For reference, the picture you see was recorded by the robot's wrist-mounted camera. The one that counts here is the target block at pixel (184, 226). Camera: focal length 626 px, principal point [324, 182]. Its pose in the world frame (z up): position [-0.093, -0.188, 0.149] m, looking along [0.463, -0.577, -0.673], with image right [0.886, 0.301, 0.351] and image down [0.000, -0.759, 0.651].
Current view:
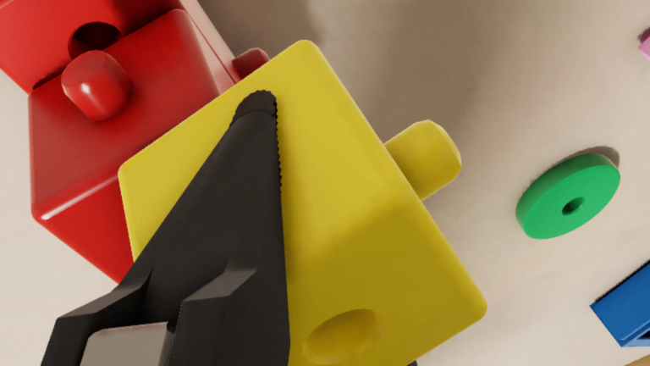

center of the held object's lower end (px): [267, 164]
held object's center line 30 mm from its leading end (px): [330, 306]
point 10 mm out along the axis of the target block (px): [196, 269]
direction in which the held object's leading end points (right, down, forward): [-0.34, -0.65, 0.68]
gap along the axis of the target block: 2 mm
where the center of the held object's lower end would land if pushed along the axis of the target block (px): [264, 157]
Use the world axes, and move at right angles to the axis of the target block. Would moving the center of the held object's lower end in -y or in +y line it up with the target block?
-y
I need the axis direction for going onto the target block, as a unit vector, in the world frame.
[0.00, 0.00, -1.00]
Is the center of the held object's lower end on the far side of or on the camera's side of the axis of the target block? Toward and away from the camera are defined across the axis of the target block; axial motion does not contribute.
camera's side
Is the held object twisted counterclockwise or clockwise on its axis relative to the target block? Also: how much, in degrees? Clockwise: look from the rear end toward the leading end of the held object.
counterclockwise, 5°
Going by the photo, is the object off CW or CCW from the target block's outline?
It's off 5° CCW.
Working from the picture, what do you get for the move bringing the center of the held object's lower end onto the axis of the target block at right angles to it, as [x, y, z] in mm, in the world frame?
[-10.7, -15.3, 0.0]
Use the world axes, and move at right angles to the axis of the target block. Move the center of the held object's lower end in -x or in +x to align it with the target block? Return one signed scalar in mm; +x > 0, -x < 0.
-11
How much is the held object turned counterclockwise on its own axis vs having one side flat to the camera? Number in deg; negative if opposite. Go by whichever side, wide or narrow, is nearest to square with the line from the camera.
14
